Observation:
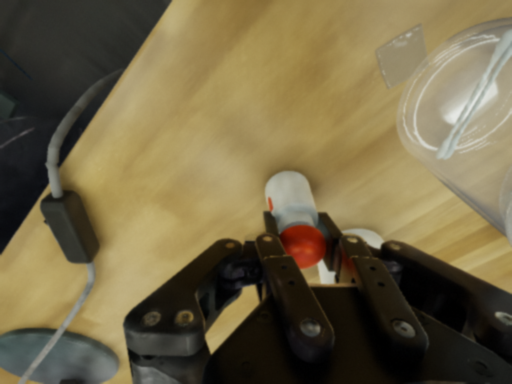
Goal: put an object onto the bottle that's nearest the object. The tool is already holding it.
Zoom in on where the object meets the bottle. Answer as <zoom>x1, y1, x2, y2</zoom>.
<zoom>230, 210, 330, 310</zoom>
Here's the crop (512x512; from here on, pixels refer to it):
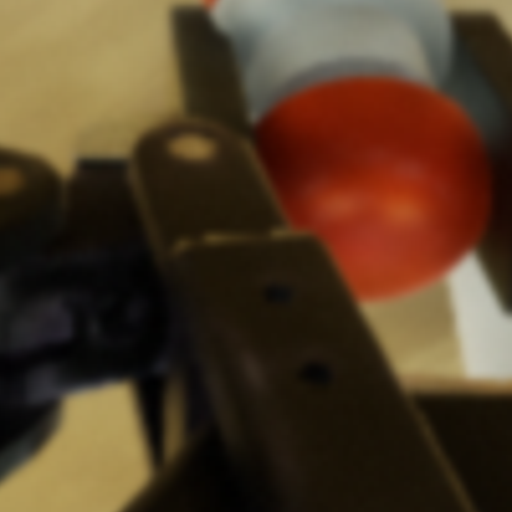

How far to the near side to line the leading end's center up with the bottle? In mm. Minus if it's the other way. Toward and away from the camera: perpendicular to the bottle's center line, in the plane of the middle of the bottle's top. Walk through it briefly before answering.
Leading end at (355,170), bottle at (348,127)
Gap along the axis ≈ 4.0 mm
Pushed straight on, it lands at (350,146)
Its miss has a component of 19.1 px to the far side
Scale that way ≈ 6.04 px/mm
Offset = 19.1 / 6.04 = 3.2 mm
So: 3.2

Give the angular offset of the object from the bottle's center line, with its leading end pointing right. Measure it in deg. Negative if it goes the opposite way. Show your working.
Leading end at (355,170)
10 mm back along its center line: (370,235)
If it were straight, that would be at (371,235)
The difference has a component of 0.9 px left
At about 9.07 px/mm, that's 0.9 / 9.07 = 0.1 mm
Its rear end leans asin(0.1 / 10) = 1° that way, so its leading end points right
So: 1
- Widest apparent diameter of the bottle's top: 187 px
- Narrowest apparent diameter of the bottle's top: 135 px
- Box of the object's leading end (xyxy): [229, 73, 482, 257]
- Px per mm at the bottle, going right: 8.5
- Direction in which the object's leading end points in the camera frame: [-0.02, -0.55, 0.84]
